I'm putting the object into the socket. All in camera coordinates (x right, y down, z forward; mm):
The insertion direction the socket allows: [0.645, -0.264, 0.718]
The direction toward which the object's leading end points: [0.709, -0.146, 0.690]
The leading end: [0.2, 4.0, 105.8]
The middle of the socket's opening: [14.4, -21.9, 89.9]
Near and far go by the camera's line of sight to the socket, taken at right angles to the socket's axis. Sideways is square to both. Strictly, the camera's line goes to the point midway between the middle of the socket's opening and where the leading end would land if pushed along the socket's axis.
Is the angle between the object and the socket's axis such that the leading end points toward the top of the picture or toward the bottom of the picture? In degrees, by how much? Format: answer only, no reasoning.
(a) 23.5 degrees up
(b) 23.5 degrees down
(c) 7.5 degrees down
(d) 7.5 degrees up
c

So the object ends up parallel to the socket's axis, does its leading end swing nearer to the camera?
no

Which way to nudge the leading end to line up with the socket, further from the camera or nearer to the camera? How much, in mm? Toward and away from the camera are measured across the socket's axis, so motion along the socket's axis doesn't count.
26 mm nearer

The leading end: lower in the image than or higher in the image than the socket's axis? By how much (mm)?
21 mm lower
